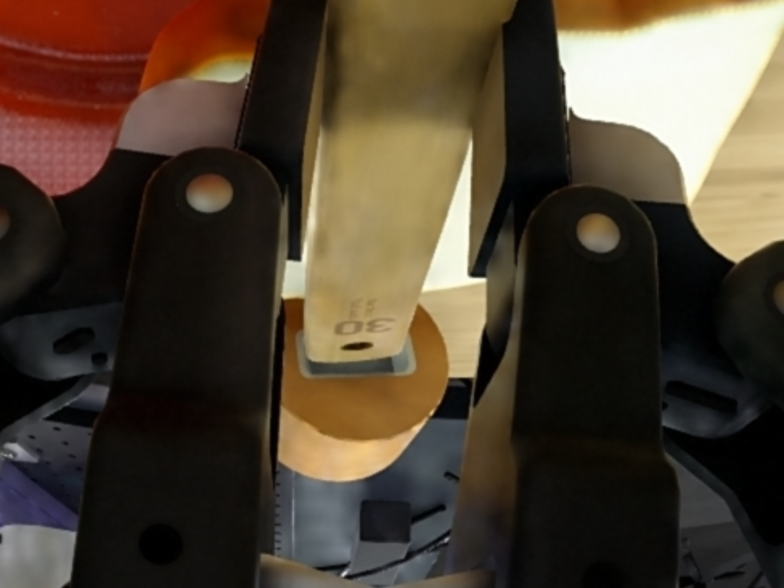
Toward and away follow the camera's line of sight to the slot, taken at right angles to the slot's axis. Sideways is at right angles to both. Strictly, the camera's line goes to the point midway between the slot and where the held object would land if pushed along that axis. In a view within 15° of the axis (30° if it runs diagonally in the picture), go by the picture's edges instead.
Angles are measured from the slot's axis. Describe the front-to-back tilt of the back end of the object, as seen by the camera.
Leaning toward the camera

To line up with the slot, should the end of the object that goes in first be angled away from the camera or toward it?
toward

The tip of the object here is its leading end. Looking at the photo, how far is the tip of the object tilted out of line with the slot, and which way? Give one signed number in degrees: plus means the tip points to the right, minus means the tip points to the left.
5°

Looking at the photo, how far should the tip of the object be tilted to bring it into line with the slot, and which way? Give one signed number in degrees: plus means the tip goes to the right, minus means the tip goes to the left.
-5°

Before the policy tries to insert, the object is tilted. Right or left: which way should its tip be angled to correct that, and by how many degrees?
Left, 5 degrees

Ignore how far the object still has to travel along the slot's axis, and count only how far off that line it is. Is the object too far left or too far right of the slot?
left

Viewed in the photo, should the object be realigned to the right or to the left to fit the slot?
Right

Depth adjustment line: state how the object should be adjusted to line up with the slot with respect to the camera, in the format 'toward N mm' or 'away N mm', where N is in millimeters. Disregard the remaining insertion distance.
away 7.5 mm

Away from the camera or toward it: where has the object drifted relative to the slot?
Toward it

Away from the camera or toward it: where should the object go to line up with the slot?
Away from it
